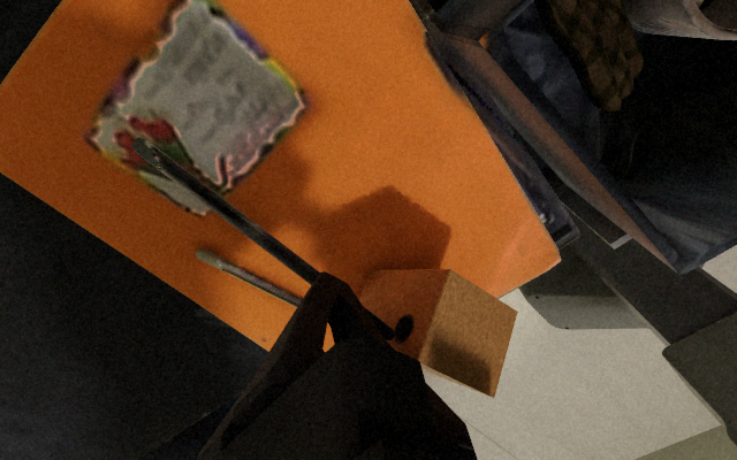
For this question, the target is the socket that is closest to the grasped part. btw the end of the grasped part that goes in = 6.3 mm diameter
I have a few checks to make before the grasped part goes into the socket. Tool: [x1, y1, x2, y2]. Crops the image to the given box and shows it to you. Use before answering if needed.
[340, 290, 460, 410]
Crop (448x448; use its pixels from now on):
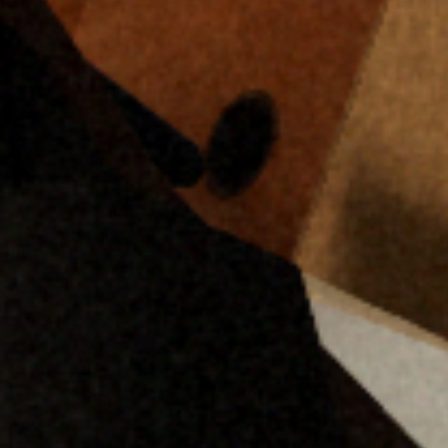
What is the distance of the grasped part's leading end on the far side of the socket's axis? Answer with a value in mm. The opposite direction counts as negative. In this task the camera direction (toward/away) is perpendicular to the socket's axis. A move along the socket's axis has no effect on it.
2
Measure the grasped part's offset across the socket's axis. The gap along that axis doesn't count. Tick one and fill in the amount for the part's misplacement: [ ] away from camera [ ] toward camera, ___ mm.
Away from camera, 2 mm
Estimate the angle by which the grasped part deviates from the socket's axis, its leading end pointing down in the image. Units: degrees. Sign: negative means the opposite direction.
10.0
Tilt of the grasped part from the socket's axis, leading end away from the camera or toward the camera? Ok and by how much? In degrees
Toward, 11.5°
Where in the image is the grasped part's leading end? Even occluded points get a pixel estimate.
(196, 175)
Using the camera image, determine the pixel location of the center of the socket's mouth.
(240, 143)
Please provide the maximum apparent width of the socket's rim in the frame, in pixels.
101 px
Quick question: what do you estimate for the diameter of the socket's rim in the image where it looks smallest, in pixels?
56 px
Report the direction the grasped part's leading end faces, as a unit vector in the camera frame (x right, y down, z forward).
[0.77, 0.62, 0.15]
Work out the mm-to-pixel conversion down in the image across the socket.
8.4
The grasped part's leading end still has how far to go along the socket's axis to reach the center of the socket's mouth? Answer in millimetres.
2 mm
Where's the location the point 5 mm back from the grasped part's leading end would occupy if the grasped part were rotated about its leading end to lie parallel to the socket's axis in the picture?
(164, 159)
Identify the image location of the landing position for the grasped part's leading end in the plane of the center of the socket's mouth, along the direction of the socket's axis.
(211, 182)
